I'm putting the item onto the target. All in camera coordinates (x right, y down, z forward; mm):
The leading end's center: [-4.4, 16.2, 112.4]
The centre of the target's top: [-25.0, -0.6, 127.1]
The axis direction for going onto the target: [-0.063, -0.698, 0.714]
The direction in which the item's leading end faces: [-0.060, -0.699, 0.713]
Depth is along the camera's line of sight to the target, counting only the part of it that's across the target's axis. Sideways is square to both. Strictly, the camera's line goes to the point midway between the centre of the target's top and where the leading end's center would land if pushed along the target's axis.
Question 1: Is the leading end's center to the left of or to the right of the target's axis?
Right

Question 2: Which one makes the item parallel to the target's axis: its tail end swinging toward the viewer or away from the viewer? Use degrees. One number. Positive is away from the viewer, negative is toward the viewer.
0

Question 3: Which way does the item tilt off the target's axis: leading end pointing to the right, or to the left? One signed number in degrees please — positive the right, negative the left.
0
